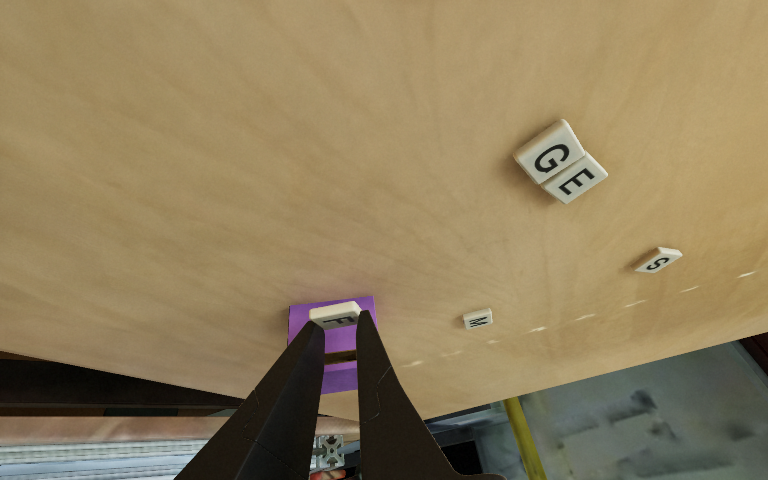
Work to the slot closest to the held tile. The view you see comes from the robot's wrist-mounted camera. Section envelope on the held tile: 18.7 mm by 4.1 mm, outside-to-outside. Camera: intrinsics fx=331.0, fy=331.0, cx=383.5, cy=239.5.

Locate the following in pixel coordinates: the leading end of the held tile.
(345, 322)

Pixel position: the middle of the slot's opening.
(340, 357)

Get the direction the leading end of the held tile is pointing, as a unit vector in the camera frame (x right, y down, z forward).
[0.18, 0.47, 0.86]

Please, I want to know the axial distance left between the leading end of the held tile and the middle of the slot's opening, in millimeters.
26.9 mm

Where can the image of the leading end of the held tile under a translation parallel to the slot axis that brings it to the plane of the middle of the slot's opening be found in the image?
(350, 346)

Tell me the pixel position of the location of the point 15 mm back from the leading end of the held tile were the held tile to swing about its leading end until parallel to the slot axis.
(341, 305)

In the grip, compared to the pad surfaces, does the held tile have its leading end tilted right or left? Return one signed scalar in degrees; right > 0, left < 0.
0

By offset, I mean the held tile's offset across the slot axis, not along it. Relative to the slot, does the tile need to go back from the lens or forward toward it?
Forward toward the lens, 3.6 mm.

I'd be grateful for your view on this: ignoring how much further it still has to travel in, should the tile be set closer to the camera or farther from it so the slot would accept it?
closer

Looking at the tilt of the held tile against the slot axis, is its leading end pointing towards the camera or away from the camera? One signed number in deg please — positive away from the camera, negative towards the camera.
7

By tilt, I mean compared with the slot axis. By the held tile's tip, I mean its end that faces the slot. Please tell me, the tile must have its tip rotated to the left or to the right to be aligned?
To the left.
